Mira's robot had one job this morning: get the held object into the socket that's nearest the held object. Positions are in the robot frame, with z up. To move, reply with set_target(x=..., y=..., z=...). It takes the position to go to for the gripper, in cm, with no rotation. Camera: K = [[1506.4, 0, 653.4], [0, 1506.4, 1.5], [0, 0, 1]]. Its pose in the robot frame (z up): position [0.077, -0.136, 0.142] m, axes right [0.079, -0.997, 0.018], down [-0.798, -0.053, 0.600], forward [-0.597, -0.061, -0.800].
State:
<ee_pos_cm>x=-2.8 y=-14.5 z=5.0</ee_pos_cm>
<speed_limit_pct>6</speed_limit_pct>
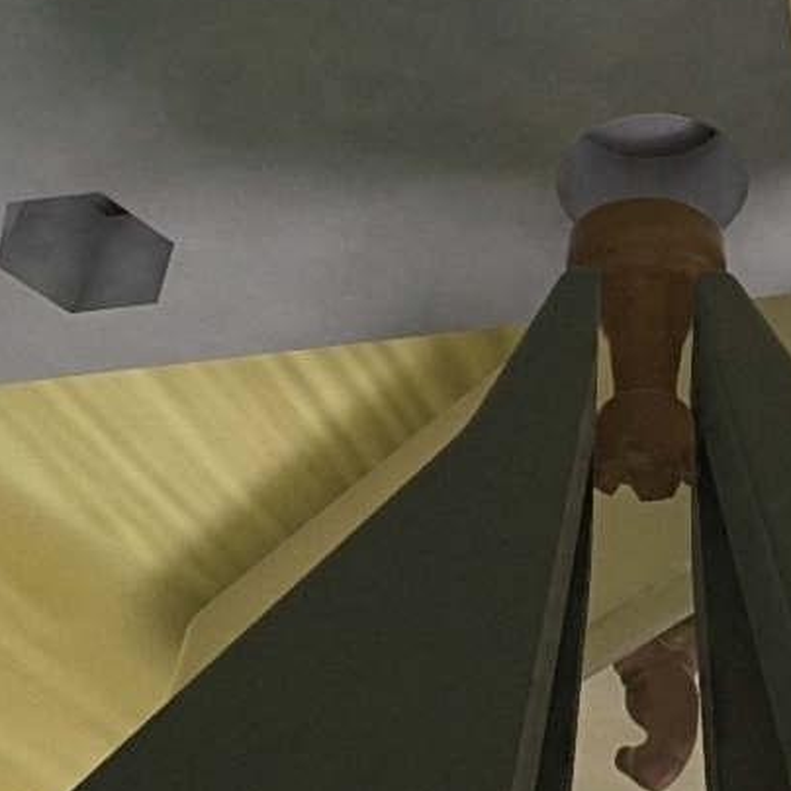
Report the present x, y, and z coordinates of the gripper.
x=-2.8 y=-14.5 z=5.0
